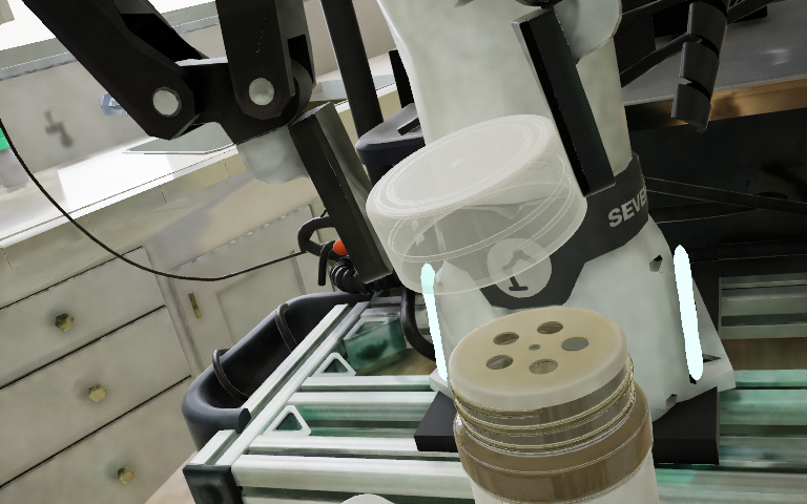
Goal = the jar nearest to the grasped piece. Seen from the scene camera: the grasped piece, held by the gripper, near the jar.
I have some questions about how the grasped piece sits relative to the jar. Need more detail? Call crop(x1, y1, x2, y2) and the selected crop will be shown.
crop(340, 150, 690, 500)
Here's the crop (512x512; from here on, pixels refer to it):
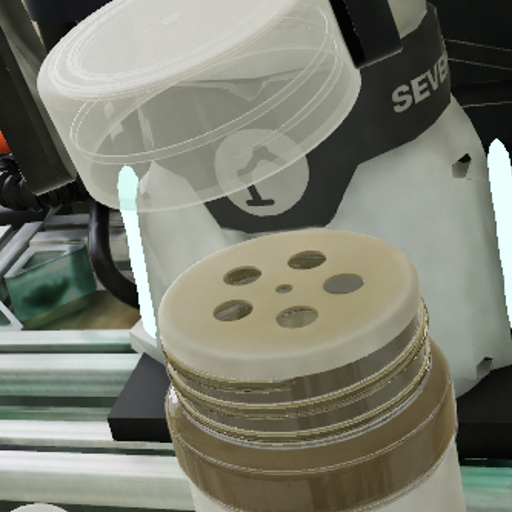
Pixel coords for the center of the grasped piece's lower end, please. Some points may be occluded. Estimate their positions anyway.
(217, 123)
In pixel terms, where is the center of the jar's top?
(283, 287)
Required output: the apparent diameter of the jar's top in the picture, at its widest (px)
263
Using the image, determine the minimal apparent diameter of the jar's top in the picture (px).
127
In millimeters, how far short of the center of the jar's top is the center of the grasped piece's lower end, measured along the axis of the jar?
26 mm
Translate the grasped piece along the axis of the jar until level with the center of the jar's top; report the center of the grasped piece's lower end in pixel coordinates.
(251, 273)
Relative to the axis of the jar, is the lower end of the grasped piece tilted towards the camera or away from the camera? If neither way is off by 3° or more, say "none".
Away
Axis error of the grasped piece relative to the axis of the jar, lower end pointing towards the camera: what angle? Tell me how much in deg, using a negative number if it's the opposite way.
-6
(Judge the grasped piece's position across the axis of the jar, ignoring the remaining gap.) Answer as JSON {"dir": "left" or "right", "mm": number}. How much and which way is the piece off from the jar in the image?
{"dir": "left", "mm": 4}
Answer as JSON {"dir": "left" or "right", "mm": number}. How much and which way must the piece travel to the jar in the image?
{"dir": "right", "mm": 4}
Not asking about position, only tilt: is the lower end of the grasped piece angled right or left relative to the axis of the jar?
Right
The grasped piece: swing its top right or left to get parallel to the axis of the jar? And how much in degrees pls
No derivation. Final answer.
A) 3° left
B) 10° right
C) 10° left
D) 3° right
B
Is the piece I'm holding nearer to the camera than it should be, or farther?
It's farther than it should be.
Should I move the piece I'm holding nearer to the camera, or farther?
I should move it nearer.
